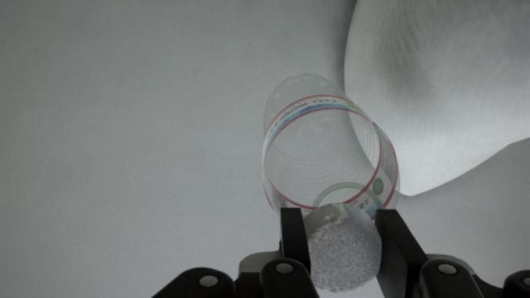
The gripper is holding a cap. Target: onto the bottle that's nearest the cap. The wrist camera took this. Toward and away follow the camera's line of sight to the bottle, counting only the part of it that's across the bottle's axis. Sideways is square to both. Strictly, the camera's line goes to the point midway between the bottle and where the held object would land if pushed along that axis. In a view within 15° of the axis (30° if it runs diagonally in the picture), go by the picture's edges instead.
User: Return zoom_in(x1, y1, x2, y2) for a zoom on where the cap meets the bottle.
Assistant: zoom_in(220, 118, 400, 298)
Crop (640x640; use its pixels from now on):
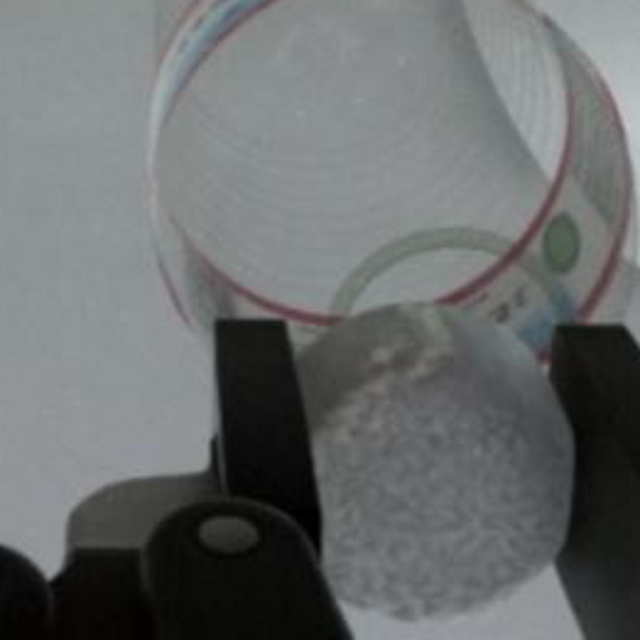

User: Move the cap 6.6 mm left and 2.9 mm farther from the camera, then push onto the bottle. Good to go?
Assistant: Not yet. That move goes the wrong way. Move the cap 6.6 mm right and 2.9 mm farther from the camera. Then guide it straight on.

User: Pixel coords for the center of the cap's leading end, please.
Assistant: (411, 437)

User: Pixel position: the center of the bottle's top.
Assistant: (466, 393)

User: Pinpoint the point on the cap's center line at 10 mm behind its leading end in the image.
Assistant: (428, 487)

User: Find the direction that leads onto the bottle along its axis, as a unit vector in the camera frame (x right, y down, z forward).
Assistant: [-0.01, -0.28, 0.96]

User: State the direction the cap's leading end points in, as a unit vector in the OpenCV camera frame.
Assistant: [-0.01, -0.27, 0.96]

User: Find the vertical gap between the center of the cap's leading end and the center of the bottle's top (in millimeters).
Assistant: 10.3 mm

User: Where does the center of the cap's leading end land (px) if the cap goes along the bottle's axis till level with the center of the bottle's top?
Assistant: (396, 390)

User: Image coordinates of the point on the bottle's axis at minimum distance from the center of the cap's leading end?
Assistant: (485, 440)
